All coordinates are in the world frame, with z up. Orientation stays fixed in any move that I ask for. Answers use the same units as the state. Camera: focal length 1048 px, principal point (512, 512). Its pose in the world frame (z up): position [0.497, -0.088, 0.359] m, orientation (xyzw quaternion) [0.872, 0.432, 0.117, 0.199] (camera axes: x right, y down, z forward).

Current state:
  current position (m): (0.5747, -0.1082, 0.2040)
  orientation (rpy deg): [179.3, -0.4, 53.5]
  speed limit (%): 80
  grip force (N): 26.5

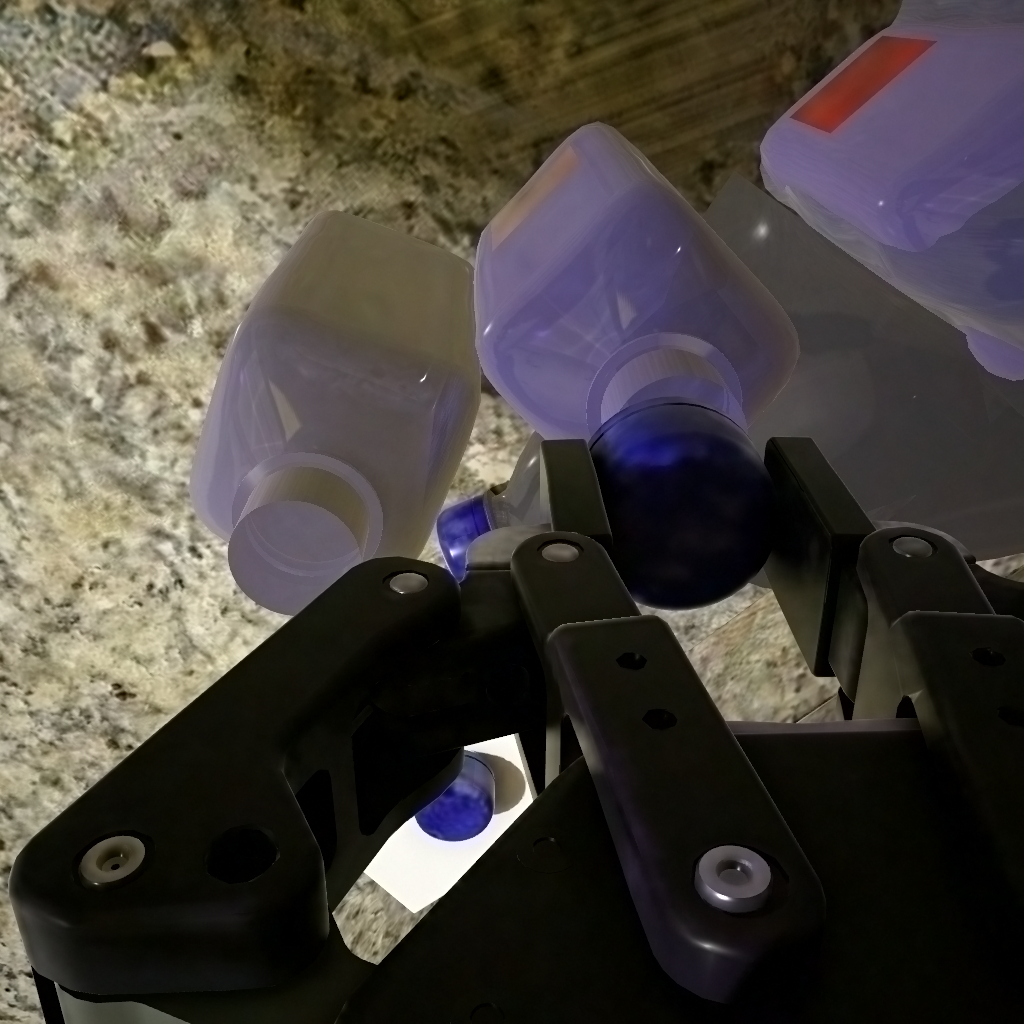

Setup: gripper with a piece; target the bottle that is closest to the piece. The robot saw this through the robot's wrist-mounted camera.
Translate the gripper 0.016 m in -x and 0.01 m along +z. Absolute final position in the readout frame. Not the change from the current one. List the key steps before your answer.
Now at (0.5747, -0.1082, 0.2040)
Move by (-0.0160, 0.0000, 0.0100)
x: 0.5747 - 0.0160 = 0.5587
y: -0.1082 + 0.0000 = -0.1082
z: 0.2040 + 0.0100 = 0.2140
Final answer: (0.5587, -0.1082, 0.2140)
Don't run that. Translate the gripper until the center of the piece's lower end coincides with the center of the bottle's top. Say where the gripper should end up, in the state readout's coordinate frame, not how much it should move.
(0.5798, -0.1045, 0.1819)
